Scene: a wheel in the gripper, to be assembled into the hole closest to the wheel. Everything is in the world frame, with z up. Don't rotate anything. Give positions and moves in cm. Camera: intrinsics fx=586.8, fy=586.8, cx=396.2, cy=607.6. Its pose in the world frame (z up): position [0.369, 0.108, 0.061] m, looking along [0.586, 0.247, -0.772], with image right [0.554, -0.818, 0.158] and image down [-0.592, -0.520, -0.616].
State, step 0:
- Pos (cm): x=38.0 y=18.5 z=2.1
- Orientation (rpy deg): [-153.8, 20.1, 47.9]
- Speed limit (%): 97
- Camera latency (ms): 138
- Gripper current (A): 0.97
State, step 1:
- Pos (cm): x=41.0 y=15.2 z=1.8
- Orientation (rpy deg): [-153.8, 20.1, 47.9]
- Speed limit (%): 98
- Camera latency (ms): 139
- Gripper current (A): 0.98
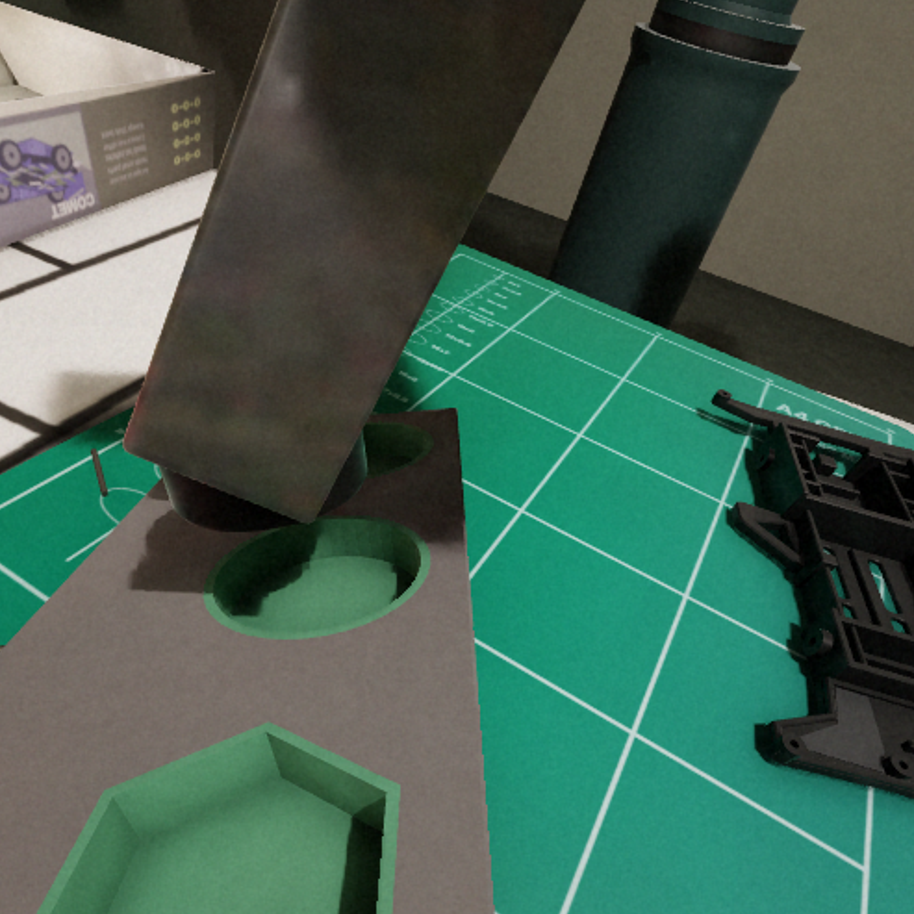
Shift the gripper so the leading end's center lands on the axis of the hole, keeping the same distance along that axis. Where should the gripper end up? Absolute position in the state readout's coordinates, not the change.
x=41.2 y=15.0 z=1.9
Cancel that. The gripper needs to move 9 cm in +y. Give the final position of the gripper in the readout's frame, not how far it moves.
x=41.0 y=24.2 z=1.8
